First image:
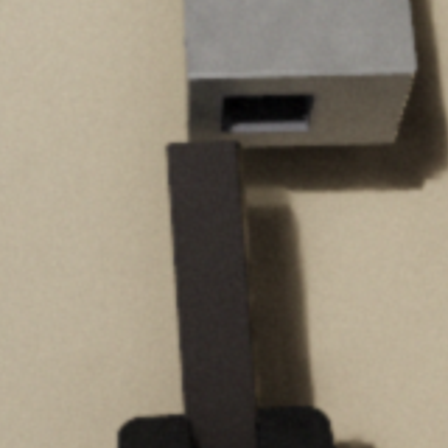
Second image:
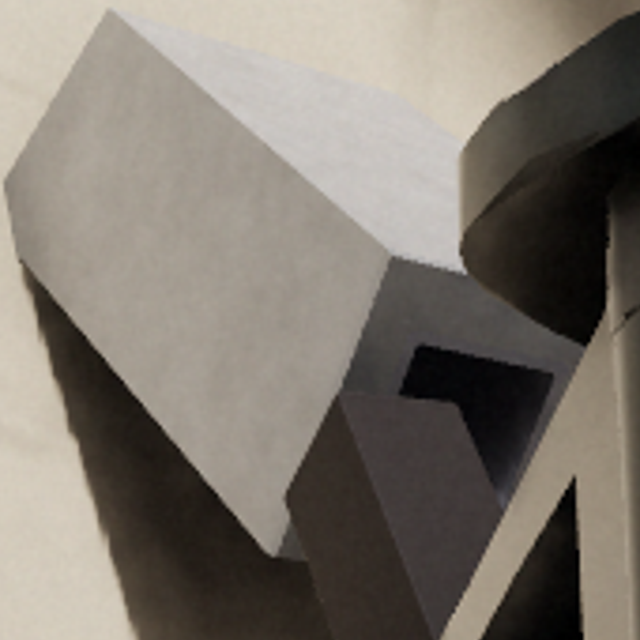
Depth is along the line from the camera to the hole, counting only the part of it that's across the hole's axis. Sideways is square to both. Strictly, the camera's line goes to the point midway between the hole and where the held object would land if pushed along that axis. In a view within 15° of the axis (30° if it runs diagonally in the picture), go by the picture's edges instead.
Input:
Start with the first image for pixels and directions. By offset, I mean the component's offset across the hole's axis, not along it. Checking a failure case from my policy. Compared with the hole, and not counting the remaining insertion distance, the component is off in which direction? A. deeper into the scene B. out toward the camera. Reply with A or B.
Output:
A
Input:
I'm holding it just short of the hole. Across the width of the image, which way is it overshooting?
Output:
To the left.
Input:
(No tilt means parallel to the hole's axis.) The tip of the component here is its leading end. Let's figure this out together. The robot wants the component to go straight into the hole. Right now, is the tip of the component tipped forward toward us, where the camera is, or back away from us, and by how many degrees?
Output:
Forward toward us, 21.0 degrees.
